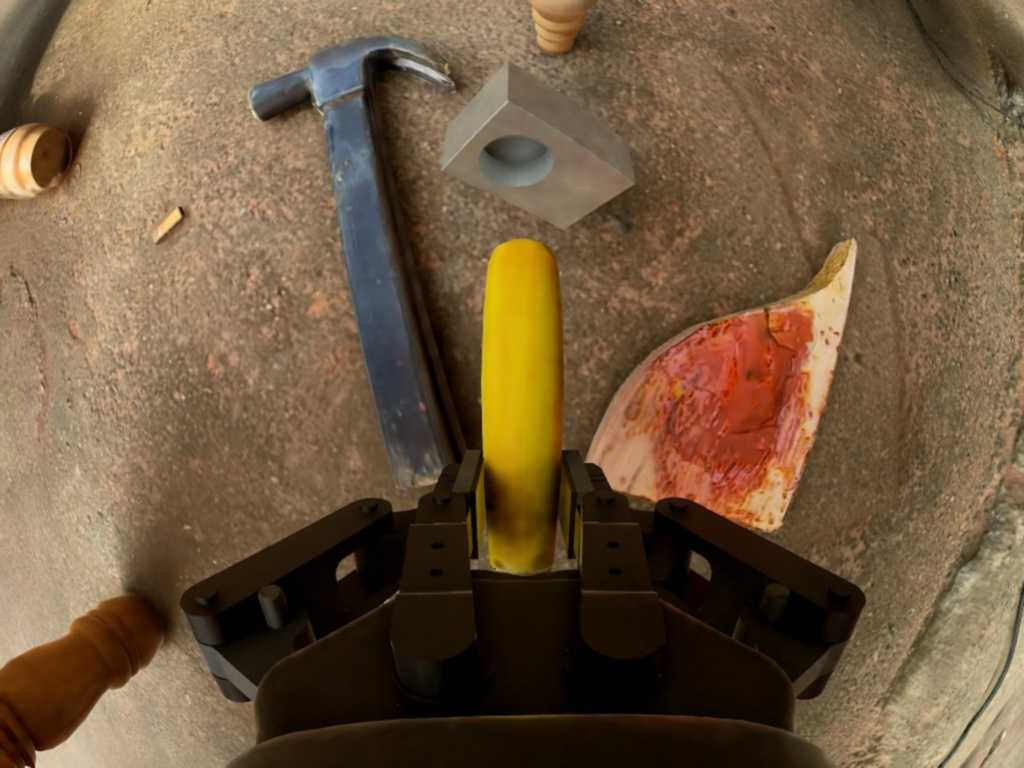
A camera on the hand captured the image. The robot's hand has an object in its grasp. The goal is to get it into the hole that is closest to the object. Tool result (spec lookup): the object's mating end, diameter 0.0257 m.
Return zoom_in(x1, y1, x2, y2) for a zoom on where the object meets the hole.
zoom_in(250, 50, 770, 570)
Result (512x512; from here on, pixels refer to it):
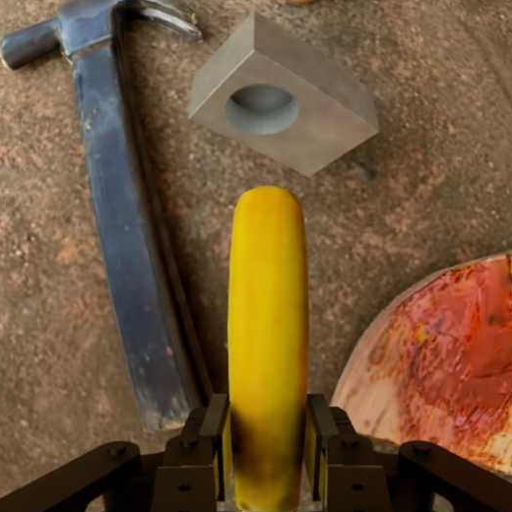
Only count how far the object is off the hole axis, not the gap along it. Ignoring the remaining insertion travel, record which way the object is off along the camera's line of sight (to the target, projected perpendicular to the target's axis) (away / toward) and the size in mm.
Away, 11 mm
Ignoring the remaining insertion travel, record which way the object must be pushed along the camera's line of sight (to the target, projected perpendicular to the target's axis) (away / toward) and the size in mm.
Toward, 11 mm
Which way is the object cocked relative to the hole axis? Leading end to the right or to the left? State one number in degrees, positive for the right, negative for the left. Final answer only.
0
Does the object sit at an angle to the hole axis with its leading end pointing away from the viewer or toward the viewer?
Toward
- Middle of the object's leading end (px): (268, 193)
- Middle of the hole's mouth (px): (262, 110)
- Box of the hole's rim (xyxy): [225, 83, 299, 134]
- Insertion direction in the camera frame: [0.01, -0.95, 0.31]
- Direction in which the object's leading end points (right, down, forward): [0.01, -0.99, 0.14]
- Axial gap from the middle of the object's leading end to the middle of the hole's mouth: 33 mm
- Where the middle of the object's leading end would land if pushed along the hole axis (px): (268, 129)
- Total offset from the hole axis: 11 mm
